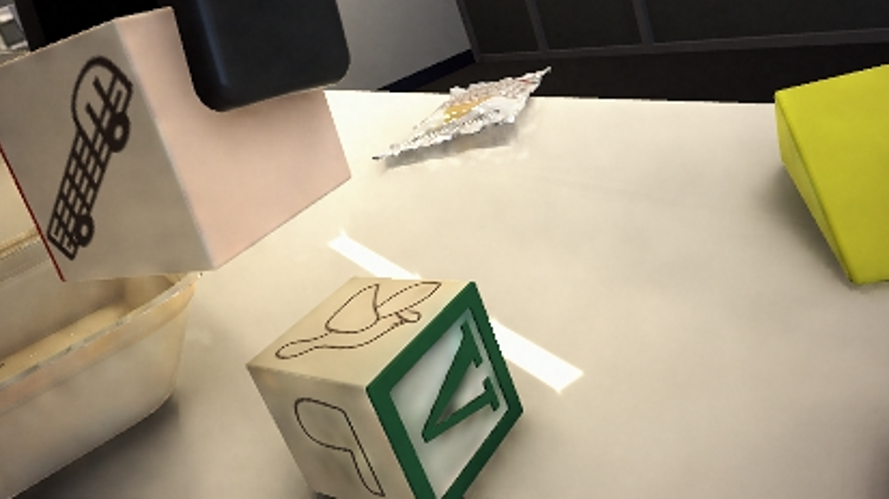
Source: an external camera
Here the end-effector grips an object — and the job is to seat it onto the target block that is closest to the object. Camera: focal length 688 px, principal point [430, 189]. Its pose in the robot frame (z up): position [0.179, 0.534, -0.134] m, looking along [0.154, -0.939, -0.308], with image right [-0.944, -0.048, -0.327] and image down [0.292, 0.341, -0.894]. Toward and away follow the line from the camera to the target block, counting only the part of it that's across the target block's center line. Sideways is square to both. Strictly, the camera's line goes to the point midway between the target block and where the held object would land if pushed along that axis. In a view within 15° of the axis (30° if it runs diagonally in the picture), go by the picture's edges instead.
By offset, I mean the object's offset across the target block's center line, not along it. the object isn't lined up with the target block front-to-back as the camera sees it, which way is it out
forward, toward the camera
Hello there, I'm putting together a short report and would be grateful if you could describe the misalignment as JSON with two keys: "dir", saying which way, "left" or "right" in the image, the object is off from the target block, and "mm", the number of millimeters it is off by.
{"dir": "left", "mm": 14.2}
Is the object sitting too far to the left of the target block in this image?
Yes
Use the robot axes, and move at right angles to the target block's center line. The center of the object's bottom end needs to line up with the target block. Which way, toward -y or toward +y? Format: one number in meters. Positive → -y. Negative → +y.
0.0166
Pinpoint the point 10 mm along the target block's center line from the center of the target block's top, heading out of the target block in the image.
[338, 273]
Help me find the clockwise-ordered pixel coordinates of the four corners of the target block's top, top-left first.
[242, 364], [353, 273], [475, 279], [367, 390]
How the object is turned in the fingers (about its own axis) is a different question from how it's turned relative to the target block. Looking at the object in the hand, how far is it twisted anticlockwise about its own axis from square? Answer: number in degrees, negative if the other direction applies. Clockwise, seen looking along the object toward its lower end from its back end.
8.3
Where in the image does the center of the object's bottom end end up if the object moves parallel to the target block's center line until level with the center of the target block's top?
[293, 392]
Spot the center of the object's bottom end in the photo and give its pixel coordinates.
[214, 228]
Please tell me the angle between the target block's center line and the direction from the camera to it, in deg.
64.1°
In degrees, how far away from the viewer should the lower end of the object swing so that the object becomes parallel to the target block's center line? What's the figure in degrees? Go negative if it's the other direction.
1.5
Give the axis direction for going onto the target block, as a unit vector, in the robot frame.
[0.00, 0.00, -1.00]
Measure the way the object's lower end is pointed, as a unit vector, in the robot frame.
[0.03, 0.04, -1.00]
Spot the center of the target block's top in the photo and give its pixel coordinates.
[359, 322]
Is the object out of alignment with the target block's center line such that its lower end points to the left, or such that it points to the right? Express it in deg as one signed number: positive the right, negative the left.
-2.8
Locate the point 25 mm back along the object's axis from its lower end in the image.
[142, 57]
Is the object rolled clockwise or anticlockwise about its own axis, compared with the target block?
anticlockwise
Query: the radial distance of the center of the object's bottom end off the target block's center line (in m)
0.0186 m
